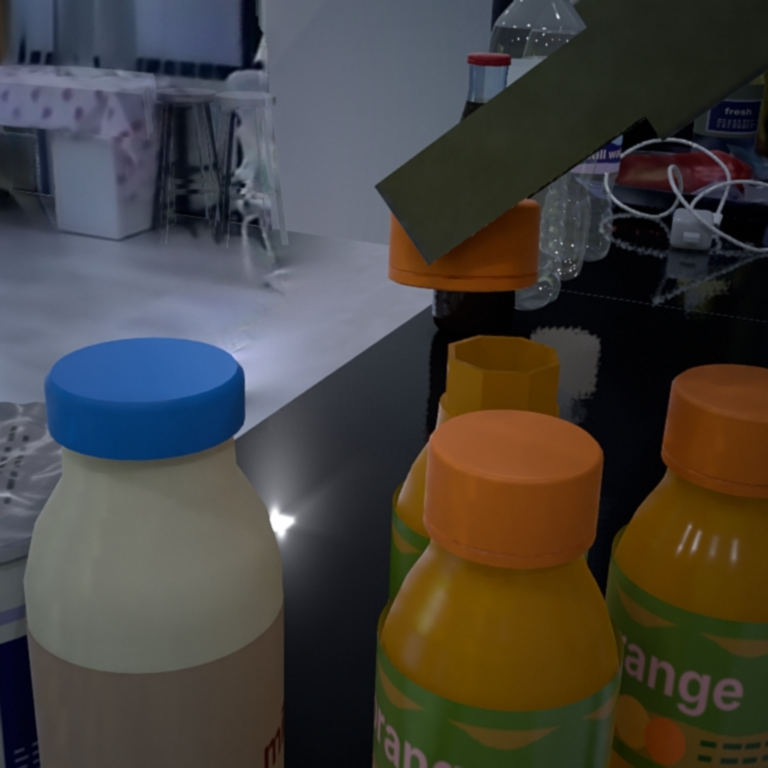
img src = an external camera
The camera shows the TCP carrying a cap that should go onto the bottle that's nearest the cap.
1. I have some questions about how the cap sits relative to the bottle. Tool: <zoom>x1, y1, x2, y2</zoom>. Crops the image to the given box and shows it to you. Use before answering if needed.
<zoom>310, 150, 690, 530</zoom>
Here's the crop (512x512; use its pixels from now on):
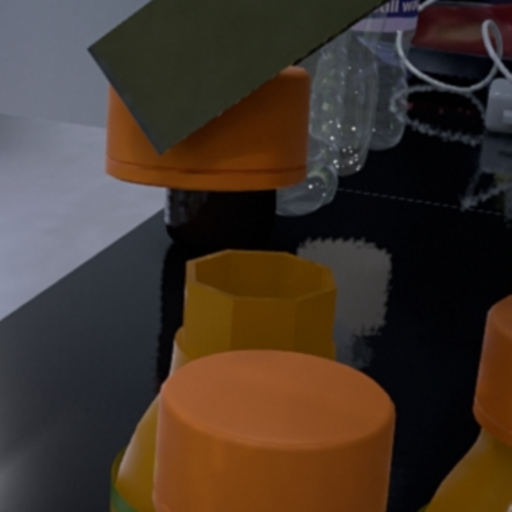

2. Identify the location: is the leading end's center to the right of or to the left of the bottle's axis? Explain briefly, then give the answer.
Leading end at x=205, y=177, bottle at x=260, y=274
Gap along the axis ≈ 19.3 mm
Pushed straight on, it lands at x=198, y=289
Its miss has a component of 60.9 px left
Scale that way ≈ 5.95 px/mm
Offset = 60.9 / 5.95 = 10.2 mm
Answer: Left

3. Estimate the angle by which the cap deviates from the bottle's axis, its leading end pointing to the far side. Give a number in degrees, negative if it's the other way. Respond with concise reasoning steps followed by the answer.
If it were straight, the cap would be seen about 74° from end-on
It's seen about 82° from end-on
Its upper end leans 82 - 74 = 8° to the far side, so its leading end points to the near side
Answer: -8

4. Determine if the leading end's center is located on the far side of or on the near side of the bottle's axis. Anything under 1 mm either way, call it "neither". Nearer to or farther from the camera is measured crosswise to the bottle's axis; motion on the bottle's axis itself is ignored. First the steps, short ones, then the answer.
Leading end at x=205, y=177, bottle at x=260, y=274
Gap along the axis ≈ 19.3 mm
Pushed straight on, it lands at x=198, y=289
Its miss has a component of 18.4 px to the near side
Scale that way ≈ 2.02 px/mm
Offset = 18.4 / 2.02 = 9.1 mm
Answer: Near side

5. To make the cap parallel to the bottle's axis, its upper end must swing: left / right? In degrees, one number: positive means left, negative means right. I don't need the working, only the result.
-1

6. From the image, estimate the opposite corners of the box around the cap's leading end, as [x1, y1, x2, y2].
[105, 164, 305, 191]

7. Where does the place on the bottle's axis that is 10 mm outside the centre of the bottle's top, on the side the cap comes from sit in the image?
x=264, y=219

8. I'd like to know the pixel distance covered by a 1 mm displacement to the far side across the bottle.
2.0

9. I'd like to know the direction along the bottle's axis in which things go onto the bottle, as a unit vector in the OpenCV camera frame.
[-0.03, 0.93, 0.37]

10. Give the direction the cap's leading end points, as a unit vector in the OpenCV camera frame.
[-0.03, 0.97, 0.23]

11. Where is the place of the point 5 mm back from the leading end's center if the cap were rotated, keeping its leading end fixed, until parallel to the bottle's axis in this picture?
x=206, y=146

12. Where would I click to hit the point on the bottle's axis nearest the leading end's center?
x=268, y=165
